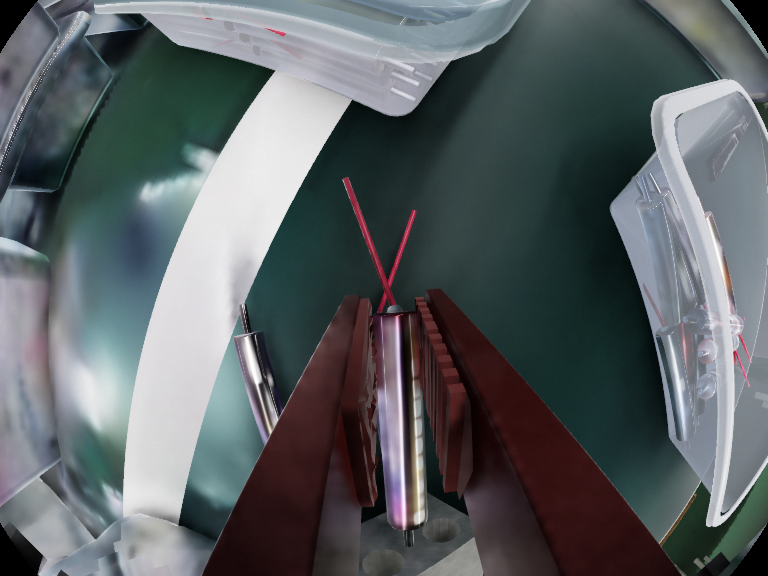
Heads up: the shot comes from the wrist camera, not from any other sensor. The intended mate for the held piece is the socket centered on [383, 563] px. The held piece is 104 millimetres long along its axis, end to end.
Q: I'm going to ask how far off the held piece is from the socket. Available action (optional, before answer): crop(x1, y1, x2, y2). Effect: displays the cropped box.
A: crop(320, 416, 480, 576)
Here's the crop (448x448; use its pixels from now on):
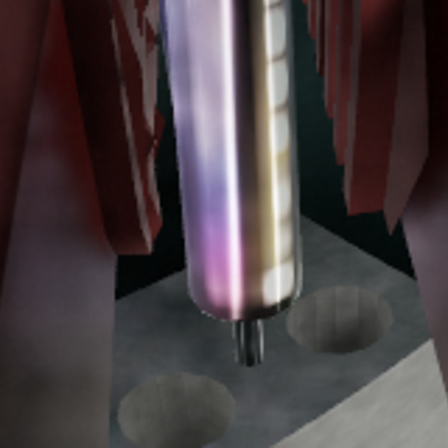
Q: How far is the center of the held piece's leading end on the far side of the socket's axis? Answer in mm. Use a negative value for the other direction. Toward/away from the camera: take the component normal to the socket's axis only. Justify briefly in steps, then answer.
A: Leading end at x=249, y=360, socket at x=176, y=411
Gap along the axis ≈ 5.5 mm
Pushed straight in, it lands at x=252, y=390
Its miss has a component of 13.2 px away from the camera
Scale that way ≈ 6.23 px/mm
Offset = 13.2 / 6.23 = 2.1 mm
Answer: 2.1
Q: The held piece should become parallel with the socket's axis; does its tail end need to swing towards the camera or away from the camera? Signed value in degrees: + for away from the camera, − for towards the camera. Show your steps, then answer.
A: If it were straight, the held piece would be seen about 43° from end-on
It's seen about 47° from end-on
Its tail end leans 47 - 43 = 4° away from the camera, so its leading end points towards the camera
Answer: -4
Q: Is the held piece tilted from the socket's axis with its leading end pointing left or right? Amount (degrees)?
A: Left, 1°
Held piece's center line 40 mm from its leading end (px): x=228, y=41
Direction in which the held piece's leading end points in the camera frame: [0.07, 0.99, -0.08]
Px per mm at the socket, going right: 9.4
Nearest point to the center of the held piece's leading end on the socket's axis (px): x=171, y=382
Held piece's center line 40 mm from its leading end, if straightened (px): x=221, y=54
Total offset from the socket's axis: 8.6 mm
